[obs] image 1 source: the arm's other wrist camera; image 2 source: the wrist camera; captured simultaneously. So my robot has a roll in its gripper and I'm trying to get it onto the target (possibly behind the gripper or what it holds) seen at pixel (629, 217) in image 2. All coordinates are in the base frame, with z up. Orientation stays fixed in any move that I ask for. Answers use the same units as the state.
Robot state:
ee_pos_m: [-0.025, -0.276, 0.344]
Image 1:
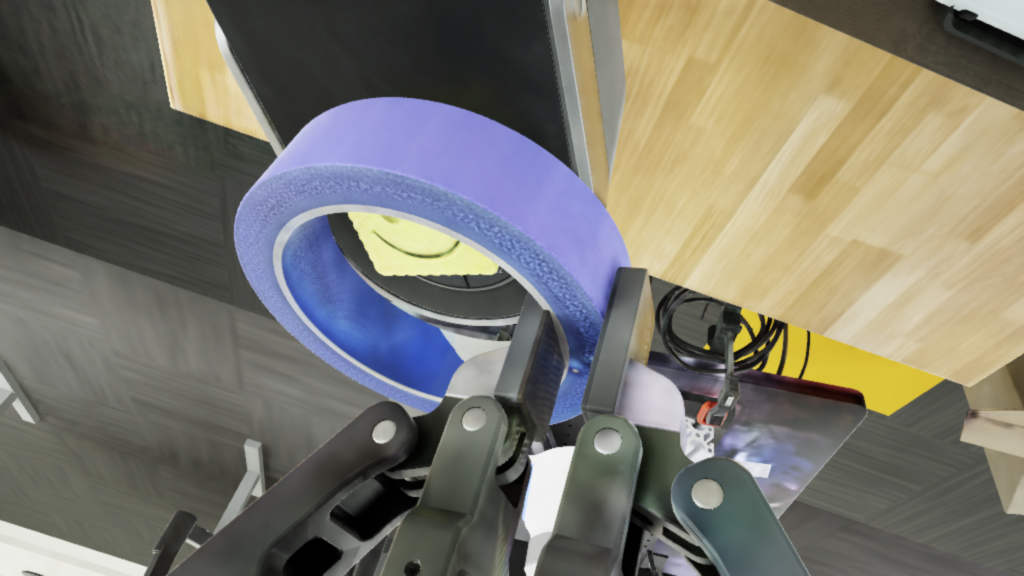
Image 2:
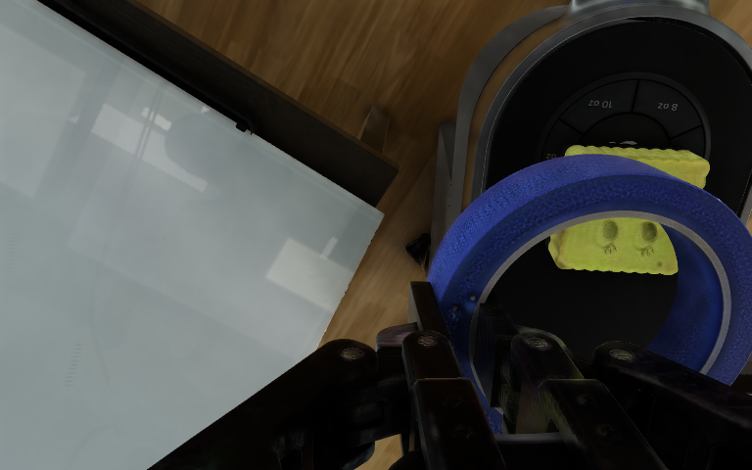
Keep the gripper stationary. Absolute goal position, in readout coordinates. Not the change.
[-0.025, -0.276, 0.344]
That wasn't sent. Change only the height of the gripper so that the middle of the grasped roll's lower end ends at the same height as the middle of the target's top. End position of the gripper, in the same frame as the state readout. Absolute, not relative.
[-0.025, -0.276, 0.308]
